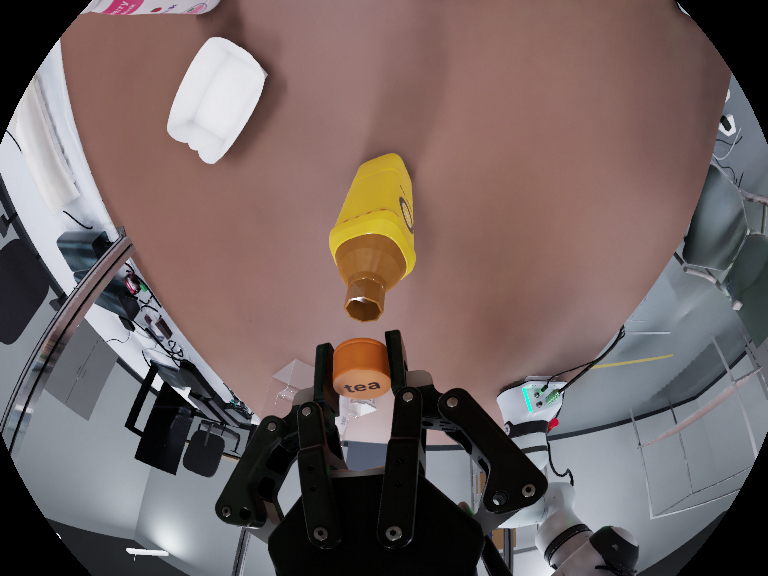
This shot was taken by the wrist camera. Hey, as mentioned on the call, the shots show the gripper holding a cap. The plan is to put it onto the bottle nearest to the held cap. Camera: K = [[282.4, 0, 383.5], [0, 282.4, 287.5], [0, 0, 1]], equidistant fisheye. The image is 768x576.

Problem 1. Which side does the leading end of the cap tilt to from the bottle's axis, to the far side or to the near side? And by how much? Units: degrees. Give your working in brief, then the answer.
Leading end at (361, 354)
20 mm back along its center line: (362, 384)
If it were straight, that would be at (357, 386)
The difference has a component of 1.9 px to the near side
At about 0.8 px/mm, that's 1.9 / 0.8 = 2.4 mm
Its tail end leans asin(2.4 / 20) = 7° that way, so its leading end points to the far side
Answer: far side, 7 degrees
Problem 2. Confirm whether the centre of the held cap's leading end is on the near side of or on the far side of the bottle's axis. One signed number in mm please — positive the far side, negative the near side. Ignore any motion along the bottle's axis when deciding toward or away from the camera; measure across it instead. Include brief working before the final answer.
Leading end at (361, 354), bottle at (363, 310)
Gap along the axis ≈ 35.7 mm
Pushed straight on, it lands at (368, 306)
Its miss has a component of 4.0 px to the near side
Scale that way ≈ 1.01 px/mm
Offset = 4.0 / 1.01 = 4.0 mm
Answer: -4.0
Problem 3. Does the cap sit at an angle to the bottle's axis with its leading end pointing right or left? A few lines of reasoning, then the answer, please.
Leading end at (361, 354)
20 mm back along its center line: (362, 384)
If it were straight, that would be at (357, 386)
The difference has a component of 4.9 px right
At about 1.94 px/mm, that's 4.9 / 1.94 = 2.5 mm
Its tail end leans asin(2.5 / 20) = 7° that way, so its leading end points left
Answer: left
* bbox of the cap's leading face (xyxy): [333, 336, 389, 370]
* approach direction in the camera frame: [0.07, -0.70, 0.71]
